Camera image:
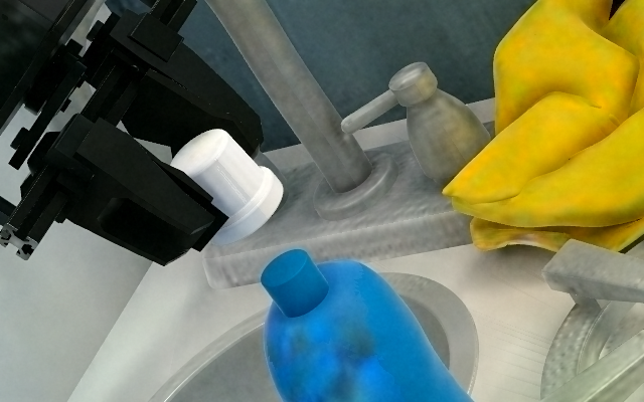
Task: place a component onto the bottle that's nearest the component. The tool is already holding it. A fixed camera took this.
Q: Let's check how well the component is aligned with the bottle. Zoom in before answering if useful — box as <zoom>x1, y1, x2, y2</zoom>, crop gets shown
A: <zoom>170, 80, 390, 300</zoom>
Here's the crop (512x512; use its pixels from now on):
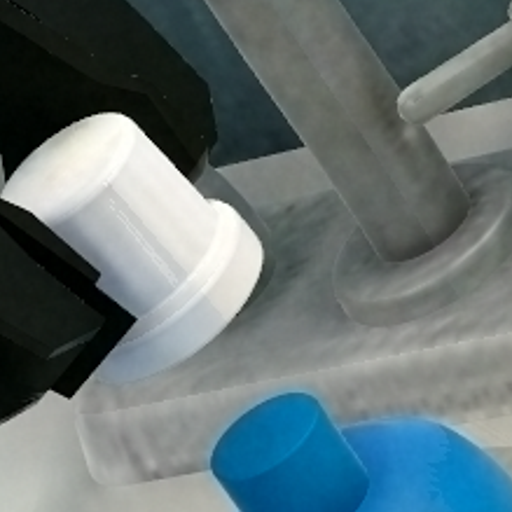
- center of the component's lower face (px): [177, 308]
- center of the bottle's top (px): [263, 434]
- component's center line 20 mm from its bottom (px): [78, 190]
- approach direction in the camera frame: [0.50, 0.73, 0.46]
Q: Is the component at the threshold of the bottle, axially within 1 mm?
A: no
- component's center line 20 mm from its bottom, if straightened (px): [88, 183]
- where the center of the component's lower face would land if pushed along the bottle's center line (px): [264, 431]
